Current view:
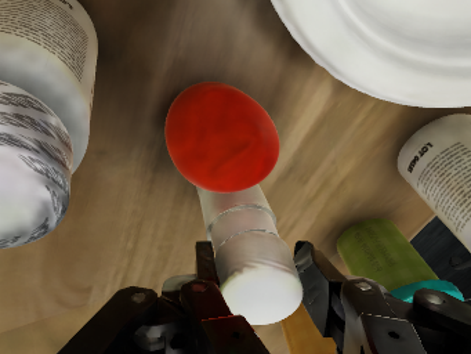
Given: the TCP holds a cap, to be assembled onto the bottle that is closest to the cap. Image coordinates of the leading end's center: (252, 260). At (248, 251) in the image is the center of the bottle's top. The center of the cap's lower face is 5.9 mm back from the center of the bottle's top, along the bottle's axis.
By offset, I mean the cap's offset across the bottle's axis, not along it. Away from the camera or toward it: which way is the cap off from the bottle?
toward
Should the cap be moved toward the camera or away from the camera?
away from the camera
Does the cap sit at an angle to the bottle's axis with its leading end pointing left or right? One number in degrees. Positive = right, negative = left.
3
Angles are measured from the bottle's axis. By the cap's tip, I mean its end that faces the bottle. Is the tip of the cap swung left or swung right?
It's swung right.
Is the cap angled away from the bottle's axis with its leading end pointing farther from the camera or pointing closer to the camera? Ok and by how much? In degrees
11° farther
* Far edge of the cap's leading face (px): (260, 286)
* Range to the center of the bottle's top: 17.3 cm
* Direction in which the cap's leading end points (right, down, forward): [0.01, -0.49, 0.87]
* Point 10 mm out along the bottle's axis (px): (255, 271)
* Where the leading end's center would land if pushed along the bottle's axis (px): (248, 249)
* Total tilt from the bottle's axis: 12°
